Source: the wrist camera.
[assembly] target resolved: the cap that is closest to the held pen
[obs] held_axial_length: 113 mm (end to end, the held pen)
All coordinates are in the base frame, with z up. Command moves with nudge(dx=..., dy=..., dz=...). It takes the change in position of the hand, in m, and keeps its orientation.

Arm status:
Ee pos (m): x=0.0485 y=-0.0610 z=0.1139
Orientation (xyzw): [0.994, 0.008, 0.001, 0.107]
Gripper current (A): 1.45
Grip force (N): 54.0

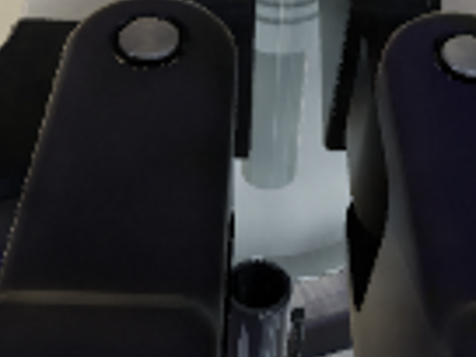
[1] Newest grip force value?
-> 54.0 N
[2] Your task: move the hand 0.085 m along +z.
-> nudge(dx=0.0000, dy=0.0000, dz=0.0850)
